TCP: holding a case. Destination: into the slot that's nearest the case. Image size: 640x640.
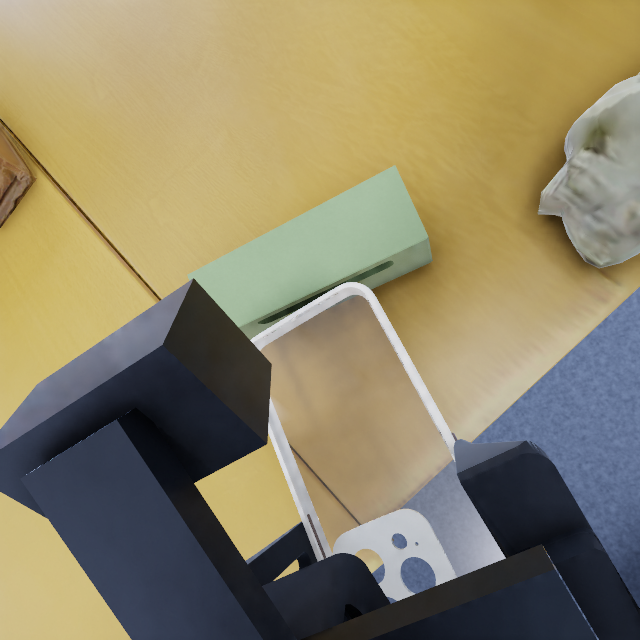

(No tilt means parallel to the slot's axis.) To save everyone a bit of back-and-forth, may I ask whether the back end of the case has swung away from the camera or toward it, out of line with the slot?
Toward
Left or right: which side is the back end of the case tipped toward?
Right
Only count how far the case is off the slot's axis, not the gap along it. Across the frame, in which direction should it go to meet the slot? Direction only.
right
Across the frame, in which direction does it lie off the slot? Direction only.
left
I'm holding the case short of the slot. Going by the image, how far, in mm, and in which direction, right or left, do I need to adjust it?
16 mm, right
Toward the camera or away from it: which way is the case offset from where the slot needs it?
Toward
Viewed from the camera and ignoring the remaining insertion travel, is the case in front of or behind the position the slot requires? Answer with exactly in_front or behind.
in_front
